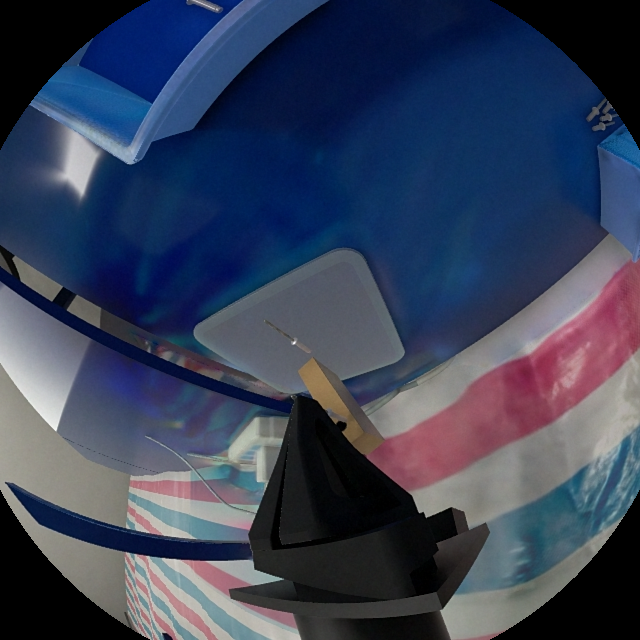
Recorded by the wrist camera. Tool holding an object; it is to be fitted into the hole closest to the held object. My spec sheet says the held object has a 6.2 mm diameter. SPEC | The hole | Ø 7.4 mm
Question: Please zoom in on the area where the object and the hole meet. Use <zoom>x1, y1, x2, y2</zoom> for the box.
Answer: <zoom>300, 390, 400, 490</zoom>
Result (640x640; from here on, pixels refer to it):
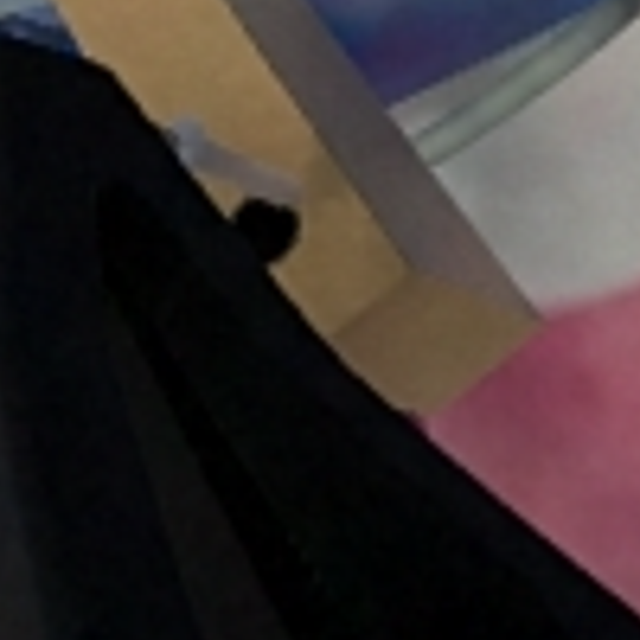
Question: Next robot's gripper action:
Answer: Tilt the object's tail end 12 degrees toward the viewer, pivoting on its leading end. Shift the object 4.5 mm toward the bottom of the picture and 3.3 mm away from the viewer. Then slide it straight in.
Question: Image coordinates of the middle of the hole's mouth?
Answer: (262, 229)
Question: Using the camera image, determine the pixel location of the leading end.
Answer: (297, 196)
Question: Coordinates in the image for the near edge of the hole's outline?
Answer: (290, 242)
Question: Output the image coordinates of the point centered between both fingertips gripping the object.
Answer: (30, 76)
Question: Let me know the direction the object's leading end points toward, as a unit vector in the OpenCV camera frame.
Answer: [0.69, 0.52, 0.50]
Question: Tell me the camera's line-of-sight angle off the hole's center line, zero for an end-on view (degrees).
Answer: 32 degrees
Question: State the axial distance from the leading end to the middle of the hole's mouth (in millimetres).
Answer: 2.0 mm
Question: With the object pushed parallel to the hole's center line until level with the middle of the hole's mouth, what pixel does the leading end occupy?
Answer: (307, 201)
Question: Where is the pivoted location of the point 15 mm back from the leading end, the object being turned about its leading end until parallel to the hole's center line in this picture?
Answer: (222, 160)
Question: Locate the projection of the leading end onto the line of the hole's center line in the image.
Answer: (253, 225)
